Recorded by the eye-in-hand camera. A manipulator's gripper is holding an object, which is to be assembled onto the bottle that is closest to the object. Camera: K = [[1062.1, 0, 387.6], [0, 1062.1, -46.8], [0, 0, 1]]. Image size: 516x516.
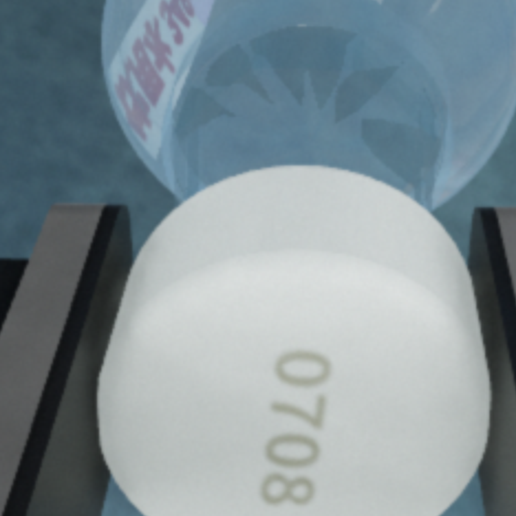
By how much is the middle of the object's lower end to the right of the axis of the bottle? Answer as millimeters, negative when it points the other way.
0.6
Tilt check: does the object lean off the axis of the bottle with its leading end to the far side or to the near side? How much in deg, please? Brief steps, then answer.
If it were straight, the object would be seen about 39° from end-on
It's seen about 39° from end-on
Its back end leans 39 - 39 = 0°
So: 0°
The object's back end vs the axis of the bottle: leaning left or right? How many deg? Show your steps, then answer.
Leading end at (301, 308)
10 mm back along its center line: (297, 377)
If it were straight, that would be at (296, 377)
The difference has a component of 1.6 px right
At about 10.51 px/mm, that's 1.6 / 10.51 = 0.2 mm
Its back end leans asin(0.2 / 10) = 1° that way, so its leading end points left
So: 1° right
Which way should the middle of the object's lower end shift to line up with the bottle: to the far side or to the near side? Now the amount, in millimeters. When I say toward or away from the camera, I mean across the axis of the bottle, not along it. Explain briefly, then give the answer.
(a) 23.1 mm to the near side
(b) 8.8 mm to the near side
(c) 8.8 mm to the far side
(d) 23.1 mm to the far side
Leading end at (301, 308), bottle at (304, 185)
Gap along the axis ≈ 9.4 mm
Pushed straight on, it lands at (305, 253)
Its miss has a component of 67.7 px to the far side
Scale that way ≈ 7.69 px/mm
Offset = 67.7 / 7.69 = 8.8 mm
So: b
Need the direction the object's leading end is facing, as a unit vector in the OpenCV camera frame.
[-0.04, -0.35, 0.94]
